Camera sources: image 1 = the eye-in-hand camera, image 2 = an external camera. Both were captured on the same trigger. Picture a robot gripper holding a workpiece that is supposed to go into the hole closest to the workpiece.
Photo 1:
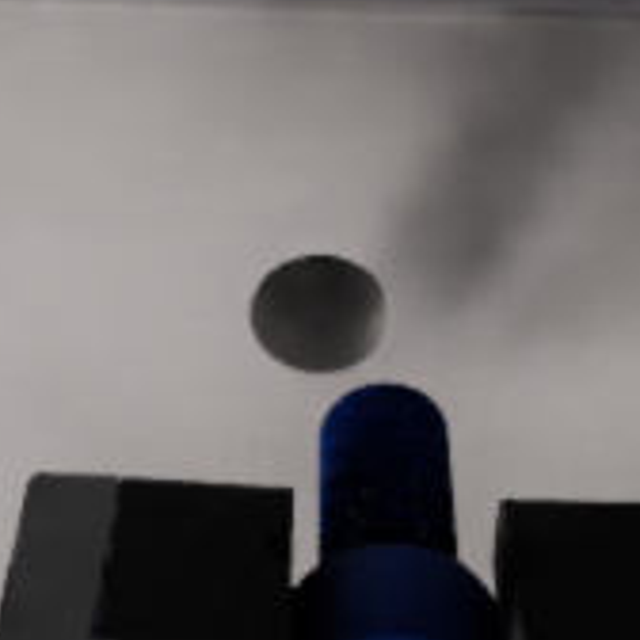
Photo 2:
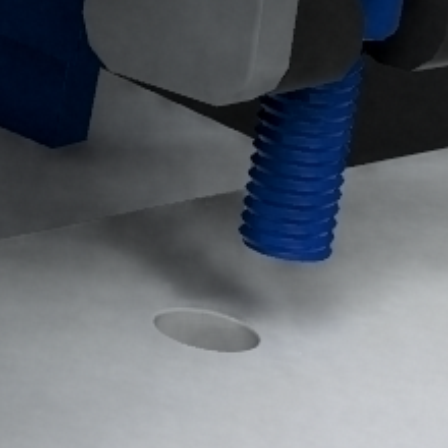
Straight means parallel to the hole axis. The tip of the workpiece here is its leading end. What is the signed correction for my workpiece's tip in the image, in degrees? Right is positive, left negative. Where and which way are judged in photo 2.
-2°
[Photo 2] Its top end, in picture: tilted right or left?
left
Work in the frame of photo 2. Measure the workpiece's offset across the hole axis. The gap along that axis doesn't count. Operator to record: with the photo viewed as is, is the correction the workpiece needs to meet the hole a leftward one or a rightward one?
Leftward
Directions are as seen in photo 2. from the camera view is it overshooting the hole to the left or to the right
to the right
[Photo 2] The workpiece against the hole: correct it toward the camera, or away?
toward the camera
